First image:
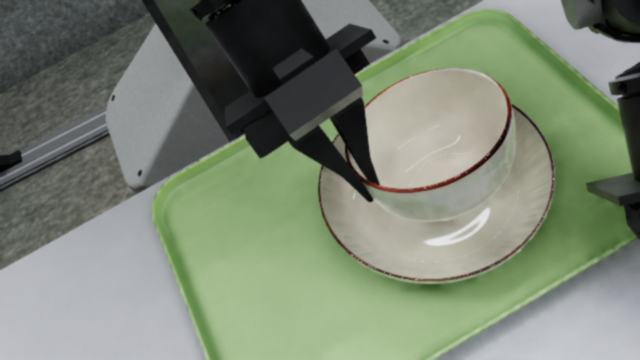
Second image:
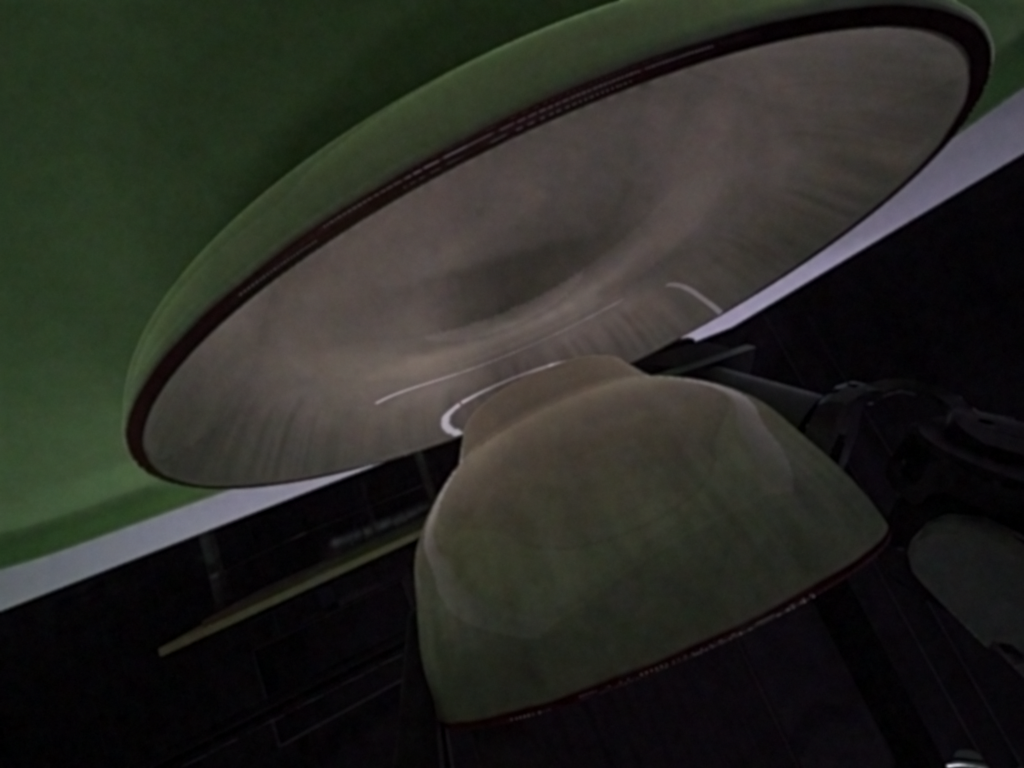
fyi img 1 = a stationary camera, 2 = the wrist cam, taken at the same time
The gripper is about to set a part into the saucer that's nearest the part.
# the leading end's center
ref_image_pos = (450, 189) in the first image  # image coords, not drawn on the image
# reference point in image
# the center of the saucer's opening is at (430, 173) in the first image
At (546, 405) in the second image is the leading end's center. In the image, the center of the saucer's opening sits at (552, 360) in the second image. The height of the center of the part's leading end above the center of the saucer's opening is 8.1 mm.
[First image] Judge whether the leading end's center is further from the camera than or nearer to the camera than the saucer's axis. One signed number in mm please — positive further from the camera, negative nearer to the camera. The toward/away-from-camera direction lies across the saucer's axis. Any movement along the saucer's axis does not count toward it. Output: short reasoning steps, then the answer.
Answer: The first image: leading end at (450, 189), saucer at (430, 173)
The second image: leading end at (546, 405), saucer at (552, 360)
Let g be the gap along the axis, d the offset away from the first image's camera, and s the offset to the right in the first image
s ≈ 12.4 mm
In the first image it looks -14.5 mm out along the axis: 0.55 g + 0.84 d - 0.02 s = -14.5
In the second image it looks 12.7 mm out along the axis: 0.98 g - 0.13 d + 0.14 s = 12.7
Solving: g = 8.2 mm, d = -22.4 mm
Final answer: -22.4
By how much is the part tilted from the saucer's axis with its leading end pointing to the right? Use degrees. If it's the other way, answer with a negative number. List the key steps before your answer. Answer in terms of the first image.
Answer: Leading end at (450, 189)
50 mm back along its center line: (431, 144)
If it were straight, that would be at (444, 151)
The difference has a component of 12.3 px to the left
At about 1.5 px/mm, that's 12.3 / 1.5 = 8.2 mm
Its rear end leans asin(8.2 / 50) = 9° that way, so its leading end points to the right
Final answer: 9
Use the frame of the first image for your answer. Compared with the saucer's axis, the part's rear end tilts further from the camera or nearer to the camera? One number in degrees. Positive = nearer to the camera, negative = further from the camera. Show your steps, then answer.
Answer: If it were straight, the part would be seen about 32° from end-on
It's seen about 43° from end-on
Its rear end leans 43 - 32 = 11° further from the camera, so its leading end points nearer to the camera
Final answer: -11
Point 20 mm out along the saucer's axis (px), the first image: (428, 159)
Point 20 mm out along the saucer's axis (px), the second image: (583, 426)
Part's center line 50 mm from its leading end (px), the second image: (615, 556)
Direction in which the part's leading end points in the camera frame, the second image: [-0.36, -0.83, 0.42]
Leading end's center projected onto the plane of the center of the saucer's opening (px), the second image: (536, 383)
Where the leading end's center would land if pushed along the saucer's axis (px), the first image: (451, 195)
